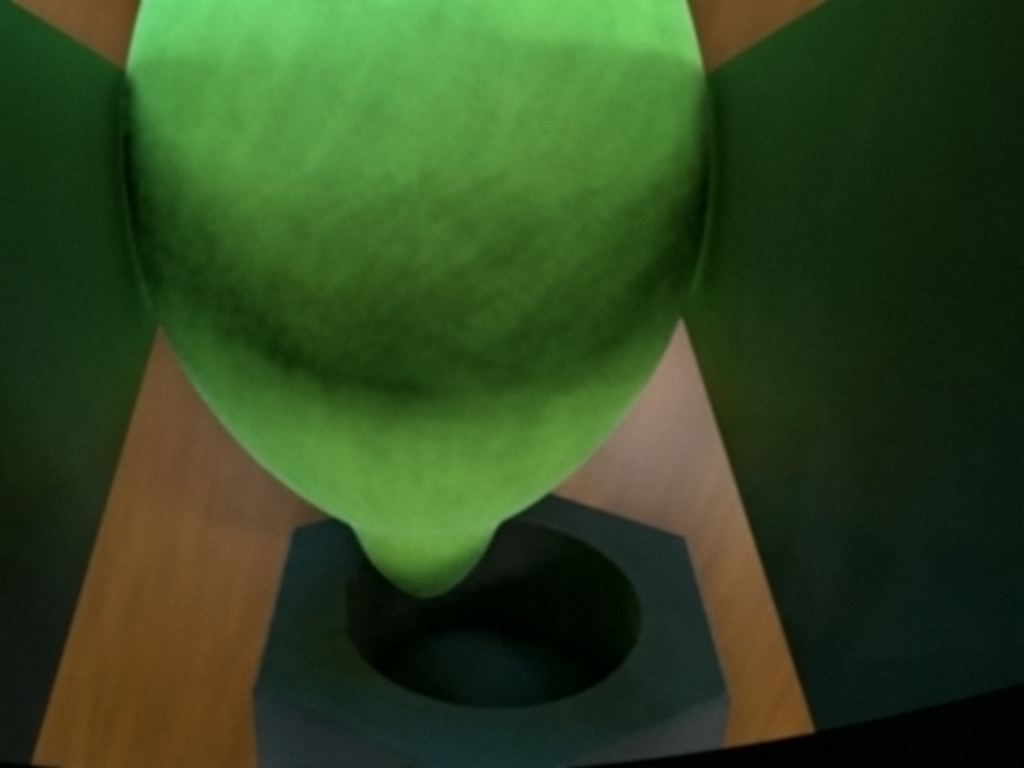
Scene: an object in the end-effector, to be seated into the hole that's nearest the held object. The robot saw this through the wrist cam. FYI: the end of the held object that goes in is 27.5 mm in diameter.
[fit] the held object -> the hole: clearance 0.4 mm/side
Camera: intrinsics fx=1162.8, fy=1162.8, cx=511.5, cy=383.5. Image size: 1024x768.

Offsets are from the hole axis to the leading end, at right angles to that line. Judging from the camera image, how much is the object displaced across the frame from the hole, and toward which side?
6 mm toward the left

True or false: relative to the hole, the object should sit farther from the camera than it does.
True

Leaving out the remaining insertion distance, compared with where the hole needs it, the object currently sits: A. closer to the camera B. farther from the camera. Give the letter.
A

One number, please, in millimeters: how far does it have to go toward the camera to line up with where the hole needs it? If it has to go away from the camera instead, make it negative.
-1 mm

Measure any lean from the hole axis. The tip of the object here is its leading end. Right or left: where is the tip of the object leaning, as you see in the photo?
right

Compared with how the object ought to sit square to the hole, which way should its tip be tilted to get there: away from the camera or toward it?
Away from the camera

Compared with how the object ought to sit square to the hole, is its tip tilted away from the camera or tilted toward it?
Toward it
